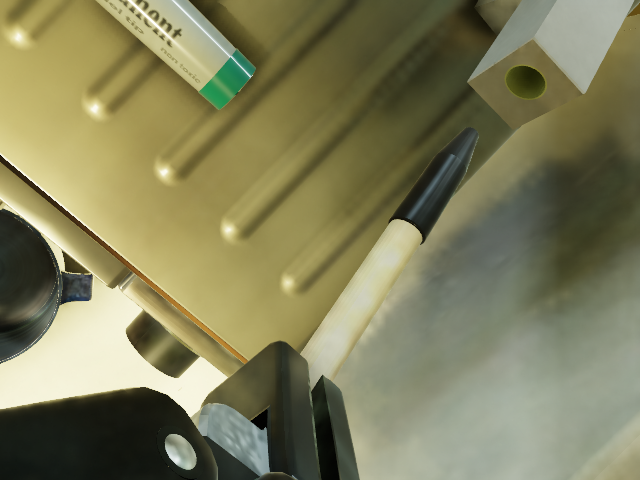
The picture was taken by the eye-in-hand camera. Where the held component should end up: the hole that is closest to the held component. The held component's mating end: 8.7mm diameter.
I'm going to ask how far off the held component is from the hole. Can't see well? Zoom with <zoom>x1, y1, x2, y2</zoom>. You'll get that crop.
<zoom>330, 30, 580, 280</zoom>
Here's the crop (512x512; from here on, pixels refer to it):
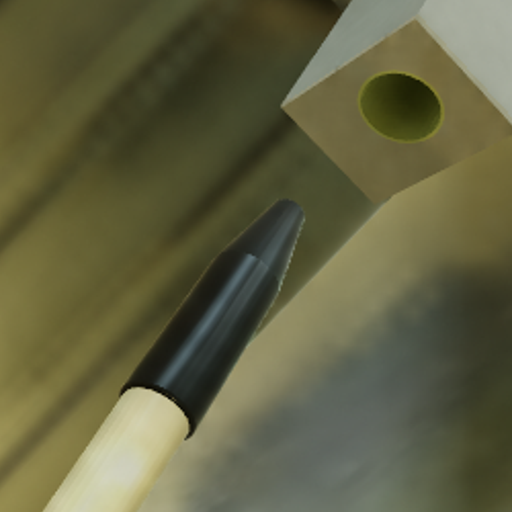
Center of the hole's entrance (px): (400, 107)
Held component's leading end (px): (289, 210)
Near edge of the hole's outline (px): (418, 79)
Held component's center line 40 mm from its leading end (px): (127, 456)
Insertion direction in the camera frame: [0.53, -0.74, 0.43]
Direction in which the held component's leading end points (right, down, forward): [0.54, -0.72, 0.44]
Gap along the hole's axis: 15.9 mm
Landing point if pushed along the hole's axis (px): (342, 126)
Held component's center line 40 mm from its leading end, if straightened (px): (130, 462)
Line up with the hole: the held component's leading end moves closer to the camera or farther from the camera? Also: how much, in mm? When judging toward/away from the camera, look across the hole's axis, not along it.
Closer, 6.9 mm
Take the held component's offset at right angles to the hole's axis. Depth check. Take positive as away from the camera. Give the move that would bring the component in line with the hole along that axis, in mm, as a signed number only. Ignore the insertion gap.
-6.9
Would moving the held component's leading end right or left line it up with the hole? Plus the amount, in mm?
Right, 4.7 mm
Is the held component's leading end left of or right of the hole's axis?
Left
